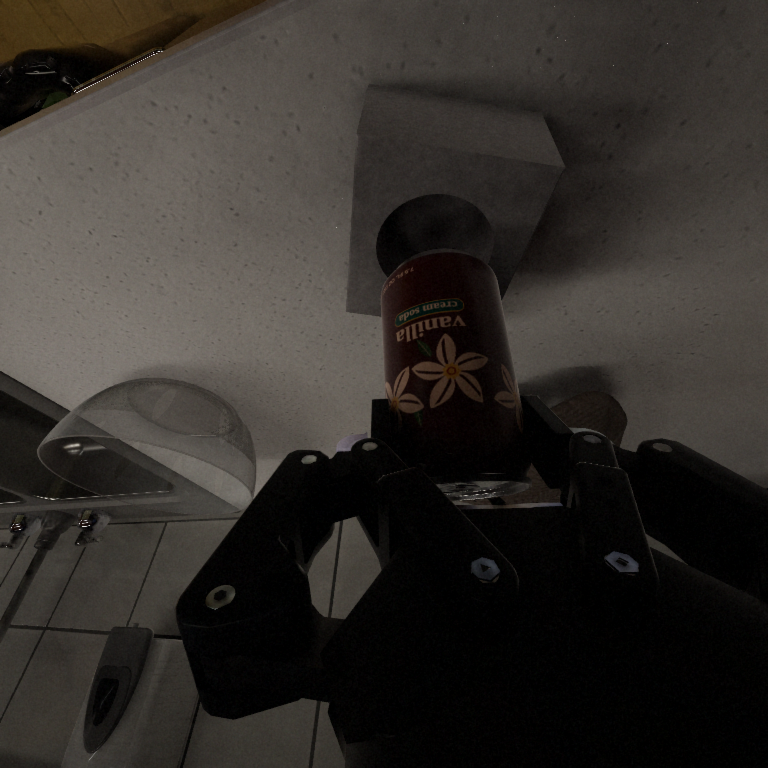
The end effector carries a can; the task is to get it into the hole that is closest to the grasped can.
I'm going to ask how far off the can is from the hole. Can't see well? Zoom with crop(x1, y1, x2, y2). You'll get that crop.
crop(200, 100, 610, 510)
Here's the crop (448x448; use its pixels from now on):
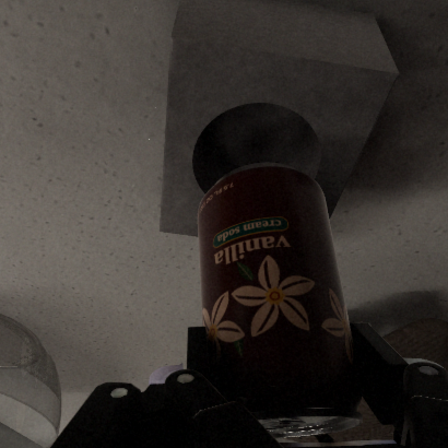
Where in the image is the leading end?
(258, 197)
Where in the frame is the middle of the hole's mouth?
(255, 164)
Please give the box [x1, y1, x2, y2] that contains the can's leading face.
[207, 160, 310, 226]
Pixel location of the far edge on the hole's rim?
(256, 213)
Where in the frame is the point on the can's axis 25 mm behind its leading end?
(263, 243)
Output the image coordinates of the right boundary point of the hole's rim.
(320, 160)
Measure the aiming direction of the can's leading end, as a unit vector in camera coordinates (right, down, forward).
[-0.04, -0.91, 0.40]
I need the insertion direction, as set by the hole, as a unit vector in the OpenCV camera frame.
[0.06, -0.80, 0.59]
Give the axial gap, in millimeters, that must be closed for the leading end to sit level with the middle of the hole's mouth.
11.3 mm
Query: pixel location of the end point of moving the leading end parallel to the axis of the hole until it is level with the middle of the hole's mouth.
(258, 181)
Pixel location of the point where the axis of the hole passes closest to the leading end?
(255, 180)
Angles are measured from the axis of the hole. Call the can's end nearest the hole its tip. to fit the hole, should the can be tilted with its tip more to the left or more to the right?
right
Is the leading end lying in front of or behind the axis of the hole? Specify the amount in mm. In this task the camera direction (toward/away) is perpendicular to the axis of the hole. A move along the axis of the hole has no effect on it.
9.5 mm behind
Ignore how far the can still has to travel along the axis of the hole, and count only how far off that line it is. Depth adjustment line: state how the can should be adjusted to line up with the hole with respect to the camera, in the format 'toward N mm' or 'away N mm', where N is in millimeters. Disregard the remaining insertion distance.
toward 9.5 mm
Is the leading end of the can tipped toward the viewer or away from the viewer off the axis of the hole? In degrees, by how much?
13° toward
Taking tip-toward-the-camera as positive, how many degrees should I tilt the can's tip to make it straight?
-13 degrees
